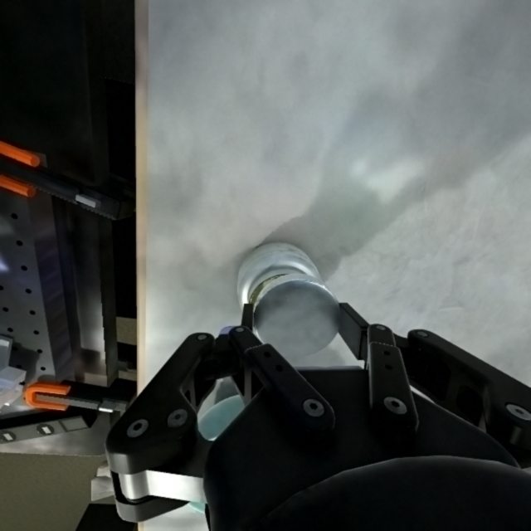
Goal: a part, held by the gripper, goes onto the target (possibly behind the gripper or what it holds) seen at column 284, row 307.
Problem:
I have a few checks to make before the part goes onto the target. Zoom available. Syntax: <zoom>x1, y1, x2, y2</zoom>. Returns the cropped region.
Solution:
<zoom>200, 210, 360, 370</zoom>
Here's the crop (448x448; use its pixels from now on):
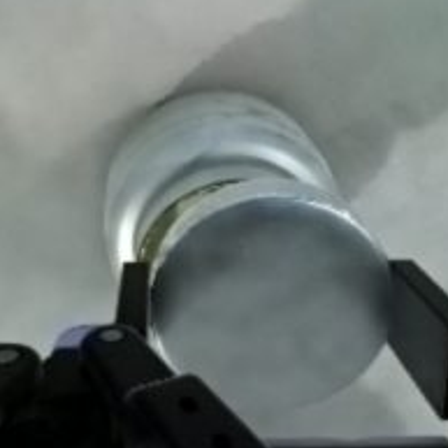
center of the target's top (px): (236, 274)
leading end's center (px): (266, 286)
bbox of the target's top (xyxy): [134, 179, 336, 358]
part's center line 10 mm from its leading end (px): (272, 305)
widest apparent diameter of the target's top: 202 px
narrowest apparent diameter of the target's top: 174 px
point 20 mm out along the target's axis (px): (247, 314)
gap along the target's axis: 10 mm
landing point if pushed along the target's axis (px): (260, 268)
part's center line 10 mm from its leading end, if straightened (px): (273, 307)
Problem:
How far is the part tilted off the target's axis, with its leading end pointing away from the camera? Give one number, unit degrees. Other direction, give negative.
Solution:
3
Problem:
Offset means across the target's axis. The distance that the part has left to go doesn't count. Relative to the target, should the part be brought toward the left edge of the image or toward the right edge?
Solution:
It should be brought toward the left edge.
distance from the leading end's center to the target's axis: 7 mm
